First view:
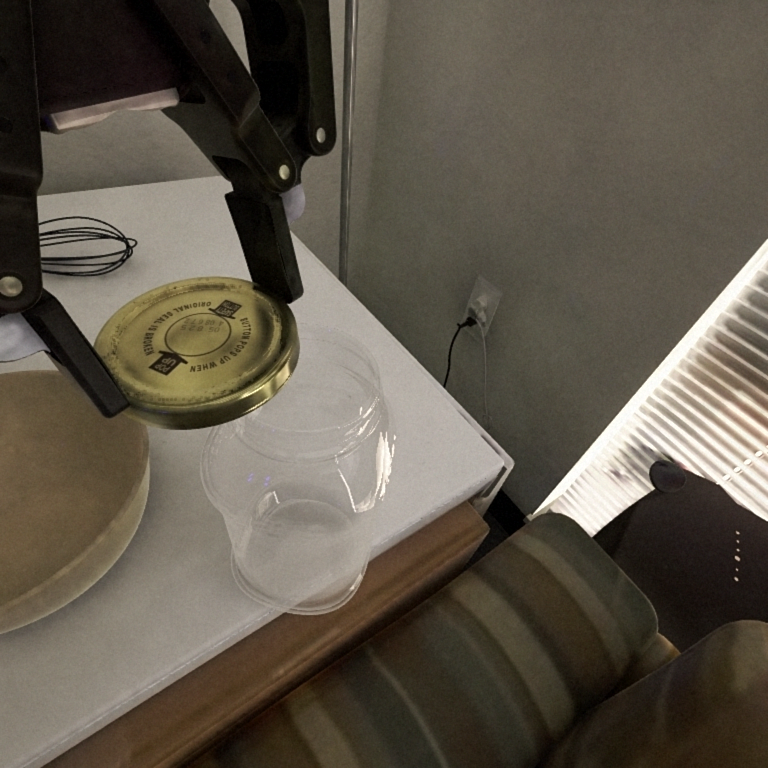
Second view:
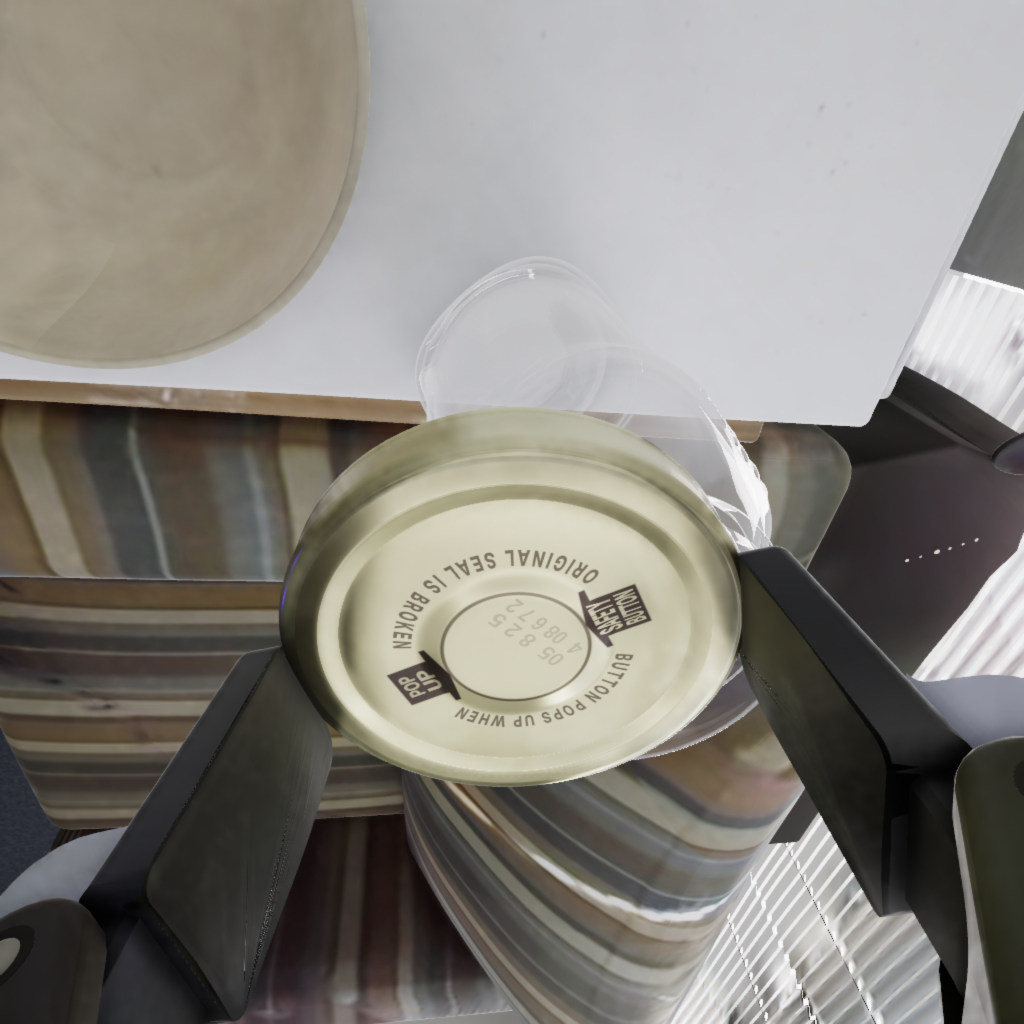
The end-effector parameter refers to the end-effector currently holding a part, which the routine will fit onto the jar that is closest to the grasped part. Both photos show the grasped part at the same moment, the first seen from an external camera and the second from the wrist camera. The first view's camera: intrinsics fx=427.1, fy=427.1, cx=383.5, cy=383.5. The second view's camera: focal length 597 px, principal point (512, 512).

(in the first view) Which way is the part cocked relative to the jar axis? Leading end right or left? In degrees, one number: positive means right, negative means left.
4.8
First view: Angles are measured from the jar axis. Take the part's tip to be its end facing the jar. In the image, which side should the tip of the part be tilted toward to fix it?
Left
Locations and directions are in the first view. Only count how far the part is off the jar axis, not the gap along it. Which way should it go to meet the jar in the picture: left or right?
Right
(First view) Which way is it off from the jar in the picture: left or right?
Left
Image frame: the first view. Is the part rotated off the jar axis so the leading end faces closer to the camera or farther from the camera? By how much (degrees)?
1.7° farther
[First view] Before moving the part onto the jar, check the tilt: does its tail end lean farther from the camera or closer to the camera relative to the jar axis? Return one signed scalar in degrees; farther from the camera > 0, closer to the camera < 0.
-1.7
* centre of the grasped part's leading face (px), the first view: (205, 353)
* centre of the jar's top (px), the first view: (305, 370)
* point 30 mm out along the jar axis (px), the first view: (304, 306)
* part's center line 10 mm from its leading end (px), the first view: (198, 332)
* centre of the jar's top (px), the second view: (651, 670)
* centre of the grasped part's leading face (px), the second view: (513, 605)
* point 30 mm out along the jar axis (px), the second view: (716, 826)
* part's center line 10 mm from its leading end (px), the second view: (516, 652)
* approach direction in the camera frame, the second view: [-0.12, -0.54, 0.83]
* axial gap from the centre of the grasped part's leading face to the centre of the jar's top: 4.5 mm
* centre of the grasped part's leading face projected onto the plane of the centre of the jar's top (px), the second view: (510, 587)
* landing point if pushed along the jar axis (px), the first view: (207, 362)
